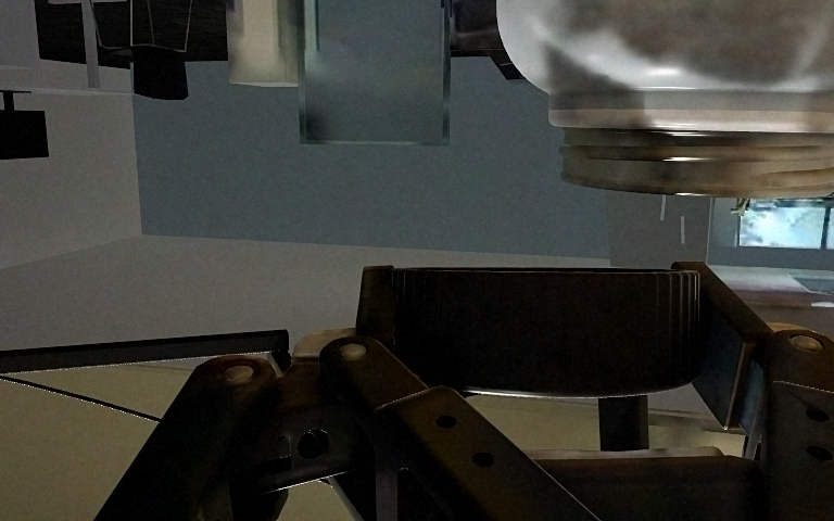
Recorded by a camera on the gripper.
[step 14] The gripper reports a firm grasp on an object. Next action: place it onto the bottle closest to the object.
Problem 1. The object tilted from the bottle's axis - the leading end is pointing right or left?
left
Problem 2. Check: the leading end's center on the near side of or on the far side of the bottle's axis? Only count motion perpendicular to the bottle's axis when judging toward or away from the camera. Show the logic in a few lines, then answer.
Leading end at (538, 268), bottle at (688, 184)
Gap along the axis ≈ 19.2 mm
Pushed straight on, it lands at (543, 183)
Its miss has a component of 5.4 px to the near side
Scale that way ≈ 0.36 px/mm
Offset = 5.4 / 0.36 = 15.0 mm
=> near side
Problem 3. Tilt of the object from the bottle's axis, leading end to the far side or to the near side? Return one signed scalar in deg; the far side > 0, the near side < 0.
10
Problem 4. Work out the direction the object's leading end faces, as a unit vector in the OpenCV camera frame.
[0.01, -1.00, -0.01]
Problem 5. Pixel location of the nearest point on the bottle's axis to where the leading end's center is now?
(680, 266)
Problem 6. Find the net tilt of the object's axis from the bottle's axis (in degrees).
11°
